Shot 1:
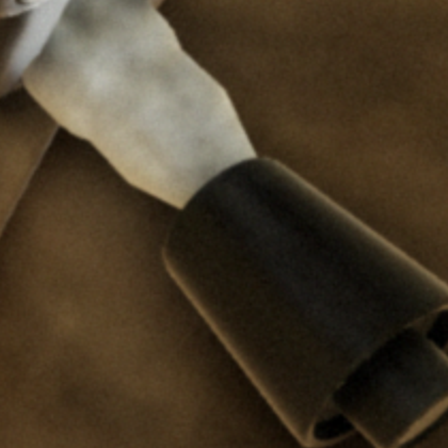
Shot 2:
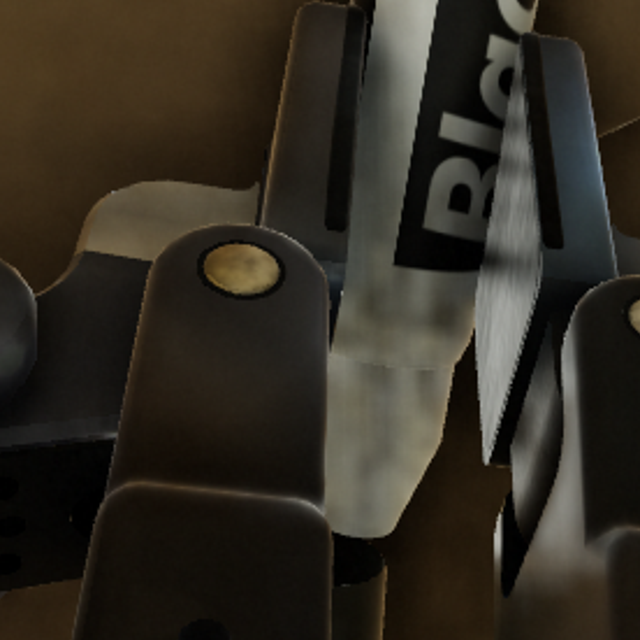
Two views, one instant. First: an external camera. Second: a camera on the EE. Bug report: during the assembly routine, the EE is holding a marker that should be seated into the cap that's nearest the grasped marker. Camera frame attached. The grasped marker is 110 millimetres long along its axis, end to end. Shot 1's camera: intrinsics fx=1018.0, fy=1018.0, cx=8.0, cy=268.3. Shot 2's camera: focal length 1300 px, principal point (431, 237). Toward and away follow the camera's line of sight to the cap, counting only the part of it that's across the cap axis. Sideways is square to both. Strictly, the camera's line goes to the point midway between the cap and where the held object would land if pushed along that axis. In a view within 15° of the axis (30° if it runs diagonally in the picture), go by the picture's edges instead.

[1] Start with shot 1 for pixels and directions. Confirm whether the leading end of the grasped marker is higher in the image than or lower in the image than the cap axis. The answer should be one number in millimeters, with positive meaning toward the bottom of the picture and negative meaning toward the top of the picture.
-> -2.4
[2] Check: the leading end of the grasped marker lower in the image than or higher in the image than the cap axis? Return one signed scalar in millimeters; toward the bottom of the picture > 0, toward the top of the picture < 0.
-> -2.4
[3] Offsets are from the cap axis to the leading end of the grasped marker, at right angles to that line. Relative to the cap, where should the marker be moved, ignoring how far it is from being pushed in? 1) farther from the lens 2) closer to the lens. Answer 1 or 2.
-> 2
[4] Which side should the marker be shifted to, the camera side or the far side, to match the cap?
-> The camera side, 4.0 mm.
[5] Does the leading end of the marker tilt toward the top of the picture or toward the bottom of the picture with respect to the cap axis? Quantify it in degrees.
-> 1° down
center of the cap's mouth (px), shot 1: (223, 217)
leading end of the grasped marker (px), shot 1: (232, 193)
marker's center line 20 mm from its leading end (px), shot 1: (122, 83)
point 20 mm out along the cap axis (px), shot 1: (107, 104)
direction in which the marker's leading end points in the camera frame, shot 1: [0.52, 0.67, -0.53]
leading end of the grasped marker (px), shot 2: (354, 521)
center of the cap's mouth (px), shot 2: (311, 555)
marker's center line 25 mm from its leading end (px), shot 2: (395, 284)
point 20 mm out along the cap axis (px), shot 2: (339, 364)
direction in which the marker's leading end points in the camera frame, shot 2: [-0.17, 0.97, 0.17]
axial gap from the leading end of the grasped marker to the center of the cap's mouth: 3.2 mm
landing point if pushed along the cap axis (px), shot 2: (350, 550)
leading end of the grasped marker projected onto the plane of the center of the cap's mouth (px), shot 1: (253, 212)
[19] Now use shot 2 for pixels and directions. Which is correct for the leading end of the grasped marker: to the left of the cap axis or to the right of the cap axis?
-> right
